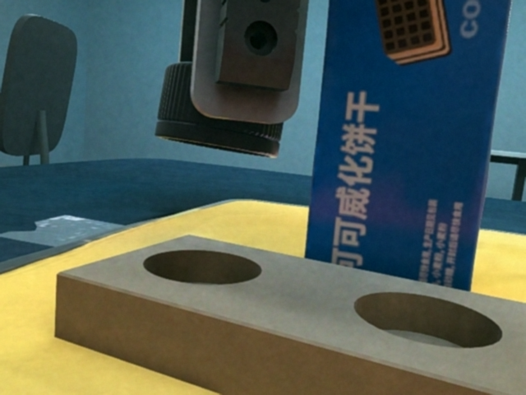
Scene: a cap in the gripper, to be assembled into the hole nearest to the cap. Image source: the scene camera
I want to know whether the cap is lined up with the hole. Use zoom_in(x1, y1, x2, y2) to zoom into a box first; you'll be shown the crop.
zoom_in(30, 20, 350, 340)
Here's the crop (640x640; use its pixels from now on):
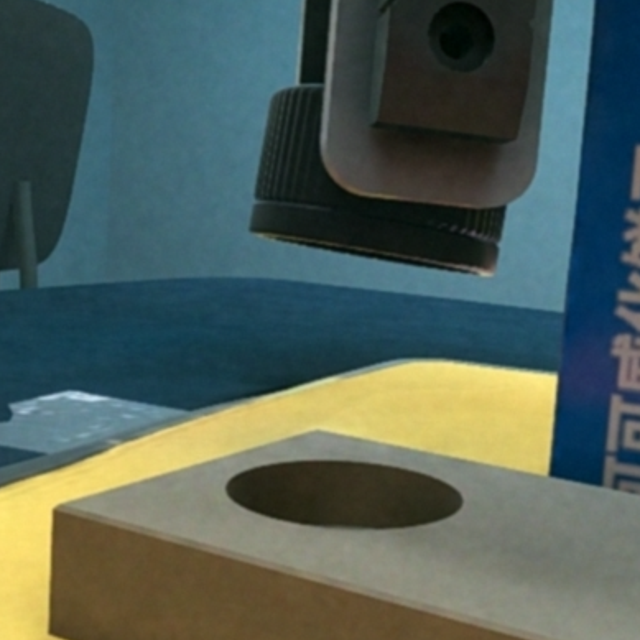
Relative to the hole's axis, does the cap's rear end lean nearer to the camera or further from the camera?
further
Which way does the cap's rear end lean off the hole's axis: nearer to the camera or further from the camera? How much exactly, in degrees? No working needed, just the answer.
further, 5°
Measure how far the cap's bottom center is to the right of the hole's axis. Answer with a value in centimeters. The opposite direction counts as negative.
0.11
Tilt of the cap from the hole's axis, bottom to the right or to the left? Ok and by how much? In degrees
left, 5°
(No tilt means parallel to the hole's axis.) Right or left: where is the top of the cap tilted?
right
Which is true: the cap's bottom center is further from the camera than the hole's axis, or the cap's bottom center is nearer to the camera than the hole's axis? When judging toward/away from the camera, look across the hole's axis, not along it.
nearer
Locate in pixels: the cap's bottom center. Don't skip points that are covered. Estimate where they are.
[372, 255]
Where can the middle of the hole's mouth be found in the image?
[346, 491]
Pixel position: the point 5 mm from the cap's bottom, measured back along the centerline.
[379, 214]
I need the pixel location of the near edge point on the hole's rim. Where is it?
[342, 528]
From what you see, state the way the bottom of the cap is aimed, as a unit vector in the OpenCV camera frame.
[-0.17, 0.98, 0.05]
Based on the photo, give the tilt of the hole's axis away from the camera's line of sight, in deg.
74°
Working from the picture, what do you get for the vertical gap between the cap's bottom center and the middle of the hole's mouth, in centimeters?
3.31 cm
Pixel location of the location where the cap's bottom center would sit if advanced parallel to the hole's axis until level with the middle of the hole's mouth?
[352, 517]
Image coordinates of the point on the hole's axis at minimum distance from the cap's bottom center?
[364, 250]
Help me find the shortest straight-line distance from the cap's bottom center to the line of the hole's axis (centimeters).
1.13 cm
